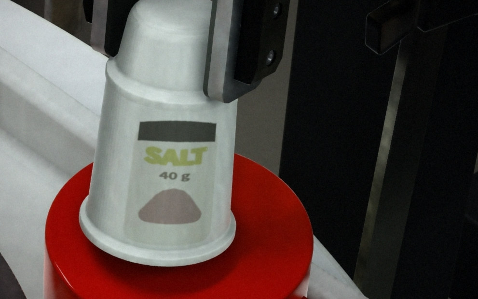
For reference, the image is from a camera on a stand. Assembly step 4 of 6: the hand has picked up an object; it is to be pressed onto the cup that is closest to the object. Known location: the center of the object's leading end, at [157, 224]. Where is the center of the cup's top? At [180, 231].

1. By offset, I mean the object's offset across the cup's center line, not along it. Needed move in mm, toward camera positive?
-4.5 mm

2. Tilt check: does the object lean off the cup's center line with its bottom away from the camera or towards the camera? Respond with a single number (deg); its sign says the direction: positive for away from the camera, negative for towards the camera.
-13

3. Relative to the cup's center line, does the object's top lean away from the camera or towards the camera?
away

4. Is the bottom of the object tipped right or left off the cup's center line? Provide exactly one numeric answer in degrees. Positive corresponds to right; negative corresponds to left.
-2

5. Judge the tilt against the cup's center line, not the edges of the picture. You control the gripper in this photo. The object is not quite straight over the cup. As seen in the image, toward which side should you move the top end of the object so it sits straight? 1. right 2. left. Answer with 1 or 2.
2
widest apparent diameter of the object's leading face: 157 px
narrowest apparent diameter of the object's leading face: 81 px
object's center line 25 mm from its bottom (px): [165, 151]
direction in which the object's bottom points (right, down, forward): [-0.11, 0.87, 0.48]
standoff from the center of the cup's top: 6.5 mm
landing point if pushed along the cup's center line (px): [156, 240]
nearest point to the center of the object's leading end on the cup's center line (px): [181, 215]
